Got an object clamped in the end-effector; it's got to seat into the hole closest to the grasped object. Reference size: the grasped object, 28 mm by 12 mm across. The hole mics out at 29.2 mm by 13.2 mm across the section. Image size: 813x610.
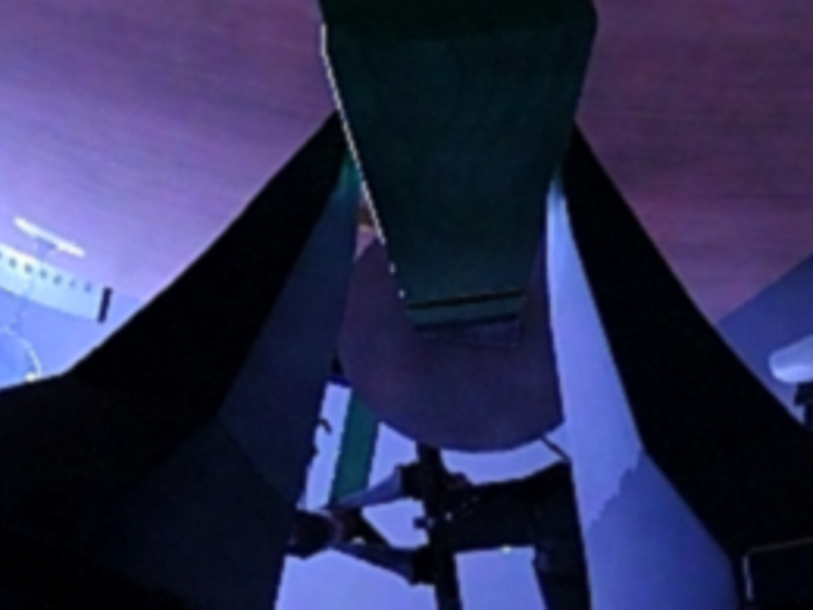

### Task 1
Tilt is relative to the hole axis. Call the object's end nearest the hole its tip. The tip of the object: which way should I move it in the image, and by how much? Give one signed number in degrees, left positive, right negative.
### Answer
-6°

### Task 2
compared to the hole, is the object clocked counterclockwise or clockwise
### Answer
counterclockwise

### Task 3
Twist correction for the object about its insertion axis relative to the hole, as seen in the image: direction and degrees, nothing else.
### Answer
clockwise 16°

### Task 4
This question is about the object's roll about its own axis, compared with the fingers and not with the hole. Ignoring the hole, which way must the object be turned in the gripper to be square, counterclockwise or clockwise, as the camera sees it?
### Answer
It must be turned clockwise in the gripper.

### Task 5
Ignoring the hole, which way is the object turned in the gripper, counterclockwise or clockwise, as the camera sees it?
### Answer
It's turned counterclockwise in the gripper.
